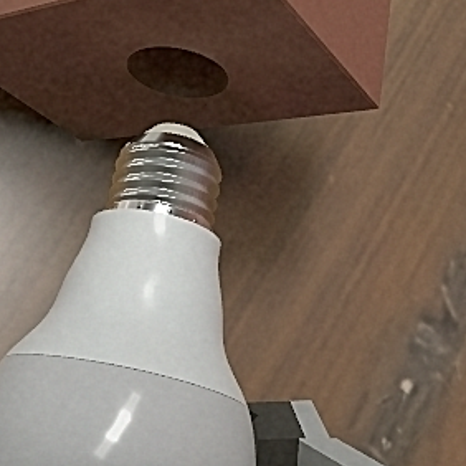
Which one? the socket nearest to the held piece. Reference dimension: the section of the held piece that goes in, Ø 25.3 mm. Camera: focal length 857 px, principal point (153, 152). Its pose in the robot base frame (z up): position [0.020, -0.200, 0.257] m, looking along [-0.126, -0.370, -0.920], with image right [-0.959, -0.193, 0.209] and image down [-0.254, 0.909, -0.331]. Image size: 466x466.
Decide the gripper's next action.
Move the held piece 3 mm left and 6 mm away from the camera. Then slide it straight in.
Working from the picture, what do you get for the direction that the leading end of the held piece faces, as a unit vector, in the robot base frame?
[-0.01, -1.00, -0.03]
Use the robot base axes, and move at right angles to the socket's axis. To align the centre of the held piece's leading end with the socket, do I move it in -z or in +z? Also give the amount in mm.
6 mm -z
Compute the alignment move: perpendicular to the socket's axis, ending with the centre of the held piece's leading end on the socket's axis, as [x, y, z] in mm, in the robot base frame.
[1.9, 0.0, -5.9]
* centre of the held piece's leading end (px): (177, 126)
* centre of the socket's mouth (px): (177, 73)
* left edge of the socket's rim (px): (126, 63)
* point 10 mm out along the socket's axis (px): (170, 108)
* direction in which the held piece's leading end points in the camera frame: [0.19, -0.90, 0.40]
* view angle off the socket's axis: 63 deg
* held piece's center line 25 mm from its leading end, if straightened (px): (158, 224)
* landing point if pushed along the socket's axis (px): (190, 65)
